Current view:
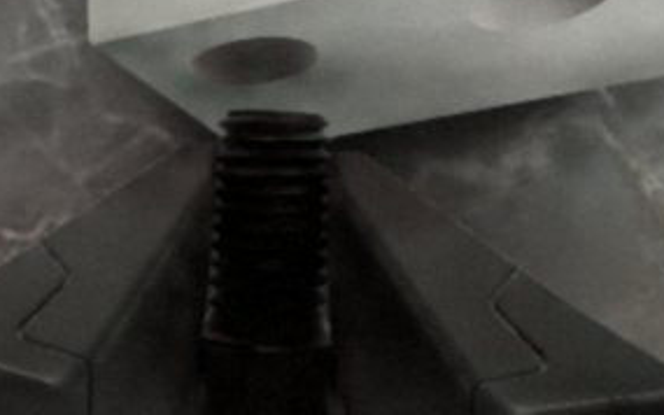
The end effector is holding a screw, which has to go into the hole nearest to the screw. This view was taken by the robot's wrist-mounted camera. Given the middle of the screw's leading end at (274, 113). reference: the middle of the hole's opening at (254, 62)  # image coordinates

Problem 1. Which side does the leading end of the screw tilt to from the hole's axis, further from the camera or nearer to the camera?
Nearer
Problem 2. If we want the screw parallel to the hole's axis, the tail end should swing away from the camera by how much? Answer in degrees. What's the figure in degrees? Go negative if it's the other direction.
-13
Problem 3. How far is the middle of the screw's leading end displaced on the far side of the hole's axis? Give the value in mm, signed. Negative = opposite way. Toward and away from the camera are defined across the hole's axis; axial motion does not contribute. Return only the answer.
4.9
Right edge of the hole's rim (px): (319, 54)
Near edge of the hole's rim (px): (251, 38)
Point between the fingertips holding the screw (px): (260, 189)
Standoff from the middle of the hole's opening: 5.1 mm
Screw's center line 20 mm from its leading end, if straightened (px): (295, 286)
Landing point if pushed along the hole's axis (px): (270, 74)
